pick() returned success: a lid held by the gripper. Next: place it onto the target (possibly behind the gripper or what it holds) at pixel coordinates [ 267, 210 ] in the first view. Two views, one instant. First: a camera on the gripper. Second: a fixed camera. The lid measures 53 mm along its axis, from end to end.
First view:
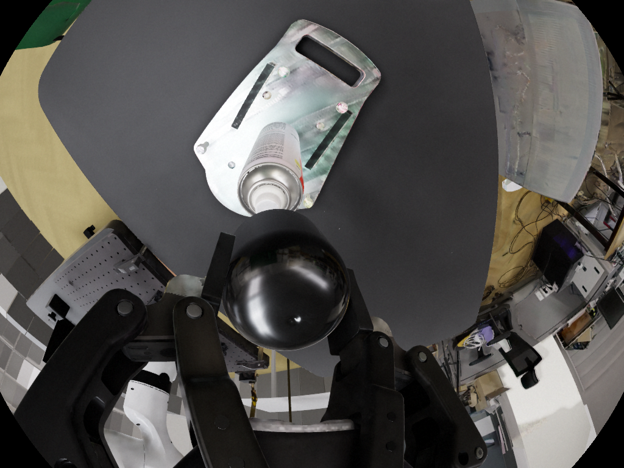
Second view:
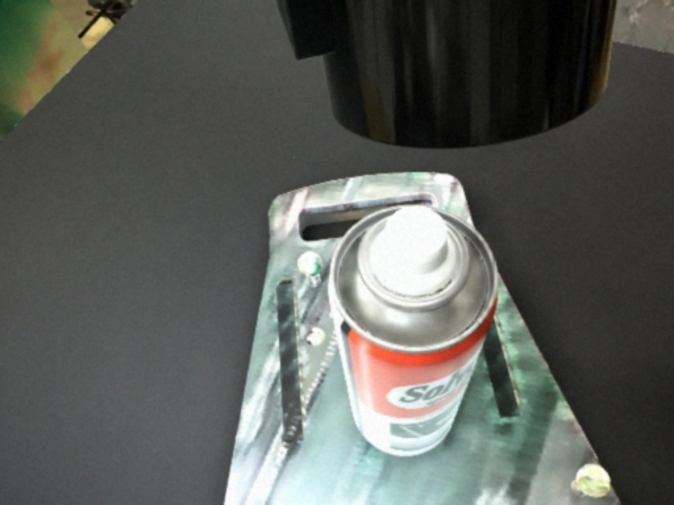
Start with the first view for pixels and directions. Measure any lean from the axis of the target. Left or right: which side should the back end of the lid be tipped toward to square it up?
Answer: Left
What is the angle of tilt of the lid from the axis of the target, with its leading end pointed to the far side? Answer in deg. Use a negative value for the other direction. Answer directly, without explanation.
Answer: 20.9
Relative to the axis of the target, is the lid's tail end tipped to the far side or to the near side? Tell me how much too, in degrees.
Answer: Near side, 20.9 degrees
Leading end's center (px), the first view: [277, 257]
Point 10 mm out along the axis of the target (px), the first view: [266, 219]
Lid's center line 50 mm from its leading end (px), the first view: [292, 315]
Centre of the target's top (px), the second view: [416, 229]
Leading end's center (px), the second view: [460, 85]
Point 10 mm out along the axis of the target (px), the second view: [417, 207]
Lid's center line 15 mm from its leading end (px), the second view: [458, 6]
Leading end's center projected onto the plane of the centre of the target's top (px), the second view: [442, 213]
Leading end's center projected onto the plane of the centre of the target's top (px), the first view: [280, 211]
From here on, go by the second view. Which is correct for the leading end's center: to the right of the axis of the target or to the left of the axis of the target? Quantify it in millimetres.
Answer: Right, 6 mm
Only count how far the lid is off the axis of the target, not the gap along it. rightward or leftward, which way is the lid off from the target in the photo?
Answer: rightward
